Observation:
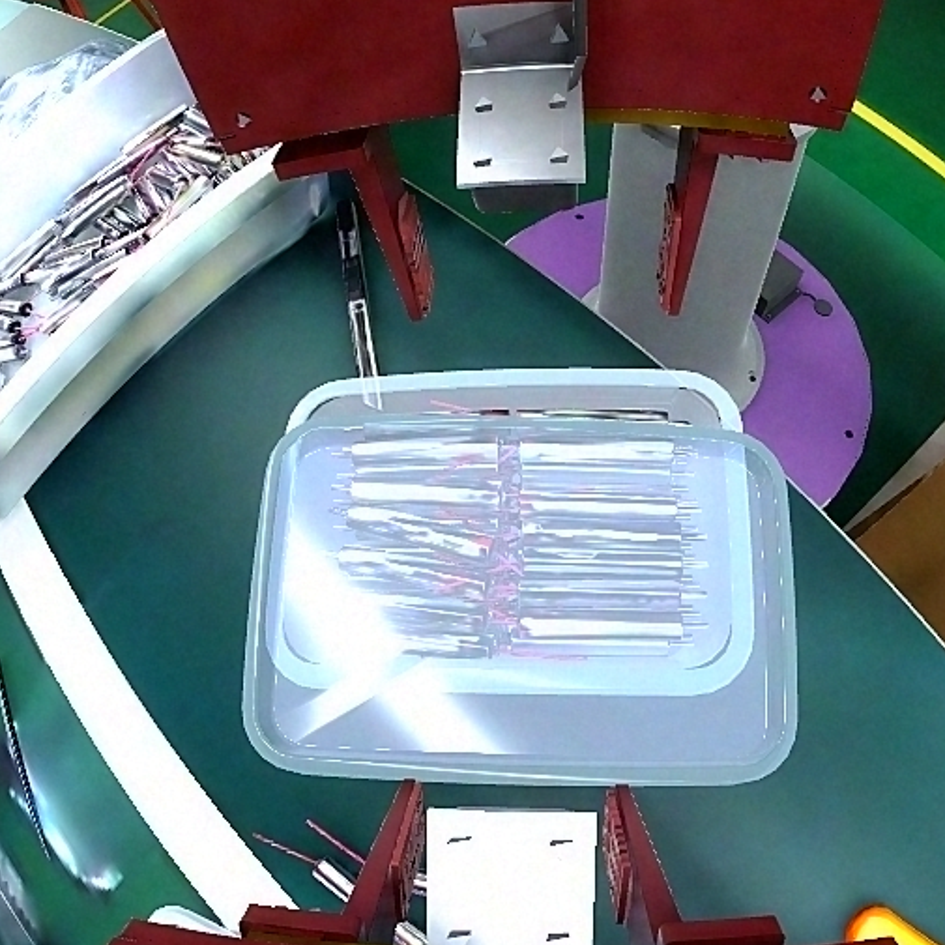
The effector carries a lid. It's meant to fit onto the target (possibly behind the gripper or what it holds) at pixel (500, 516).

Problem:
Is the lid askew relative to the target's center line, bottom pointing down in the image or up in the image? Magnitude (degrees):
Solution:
1° down
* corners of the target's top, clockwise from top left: [292, 383], [736, 371], [755, 691], [260, 683]
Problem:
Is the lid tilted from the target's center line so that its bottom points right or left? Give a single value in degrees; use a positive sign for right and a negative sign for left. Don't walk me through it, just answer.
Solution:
-6
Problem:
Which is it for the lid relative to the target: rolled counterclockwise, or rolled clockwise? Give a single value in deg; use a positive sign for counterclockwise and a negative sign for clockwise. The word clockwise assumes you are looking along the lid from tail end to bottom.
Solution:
0
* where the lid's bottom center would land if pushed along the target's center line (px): [526, 601]
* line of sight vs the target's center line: 19°
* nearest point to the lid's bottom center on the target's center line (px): [496, 505]
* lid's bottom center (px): [523, 595]
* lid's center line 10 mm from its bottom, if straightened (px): [520, 589]
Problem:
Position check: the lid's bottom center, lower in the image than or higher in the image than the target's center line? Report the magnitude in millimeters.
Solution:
30.8 mm lower
